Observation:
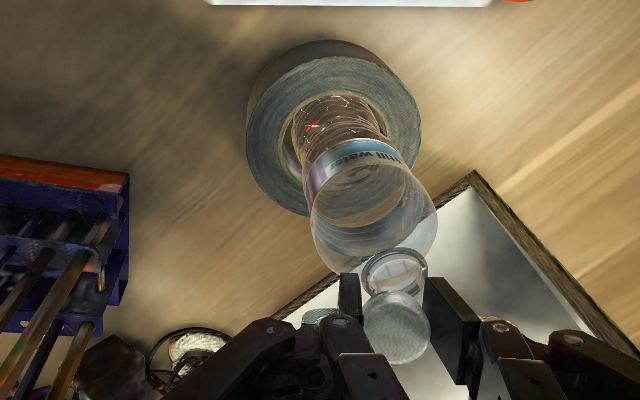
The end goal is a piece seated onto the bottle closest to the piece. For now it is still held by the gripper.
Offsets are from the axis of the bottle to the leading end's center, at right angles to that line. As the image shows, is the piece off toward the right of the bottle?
No

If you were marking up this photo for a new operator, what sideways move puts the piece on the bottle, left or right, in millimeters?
Right, 7.9 mm

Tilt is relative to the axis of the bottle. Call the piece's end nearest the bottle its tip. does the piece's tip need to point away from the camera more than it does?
no

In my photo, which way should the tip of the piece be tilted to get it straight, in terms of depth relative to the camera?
Toward the camera

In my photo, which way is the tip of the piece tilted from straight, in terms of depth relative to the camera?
Away from the camera
